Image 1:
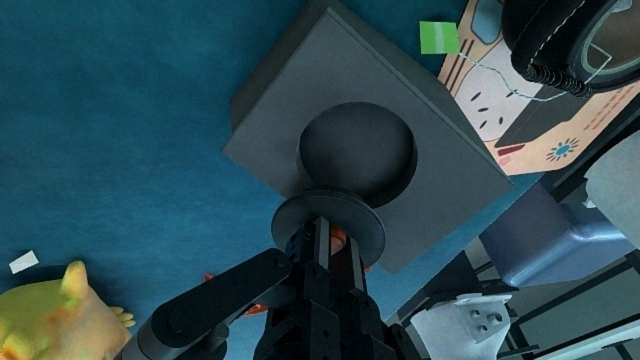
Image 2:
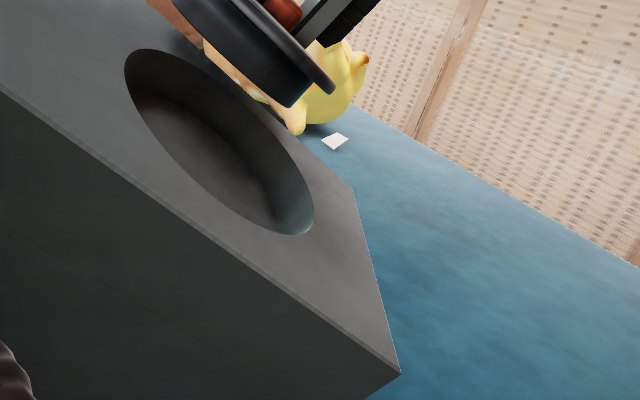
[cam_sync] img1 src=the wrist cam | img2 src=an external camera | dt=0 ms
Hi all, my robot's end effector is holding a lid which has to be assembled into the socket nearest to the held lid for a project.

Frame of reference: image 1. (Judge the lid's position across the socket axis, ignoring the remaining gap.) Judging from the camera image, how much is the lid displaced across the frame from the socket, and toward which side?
13 mm toward the left

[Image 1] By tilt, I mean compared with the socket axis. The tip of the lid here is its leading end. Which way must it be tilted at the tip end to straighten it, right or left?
left

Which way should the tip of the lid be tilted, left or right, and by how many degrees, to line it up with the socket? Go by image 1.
Left, 5 degrees

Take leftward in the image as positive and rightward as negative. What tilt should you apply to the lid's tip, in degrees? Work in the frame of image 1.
5°

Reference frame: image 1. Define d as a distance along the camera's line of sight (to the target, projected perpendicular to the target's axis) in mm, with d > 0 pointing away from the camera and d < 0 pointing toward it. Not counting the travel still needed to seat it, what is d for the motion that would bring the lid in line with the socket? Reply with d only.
-33

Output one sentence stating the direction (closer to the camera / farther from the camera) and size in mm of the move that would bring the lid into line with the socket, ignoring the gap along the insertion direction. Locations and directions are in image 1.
Move it 33 mm closer to the camera.

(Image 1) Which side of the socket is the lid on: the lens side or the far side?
the far side

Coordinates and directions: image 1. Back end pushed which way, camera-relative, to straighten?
Toward the camera.

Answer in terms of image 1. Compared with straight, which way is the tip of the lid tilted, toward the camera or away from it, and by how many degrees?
Toward the camera, 8°

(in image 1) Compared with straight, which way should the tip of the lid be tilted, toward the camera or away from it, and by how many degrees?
Away from the camera, 8°
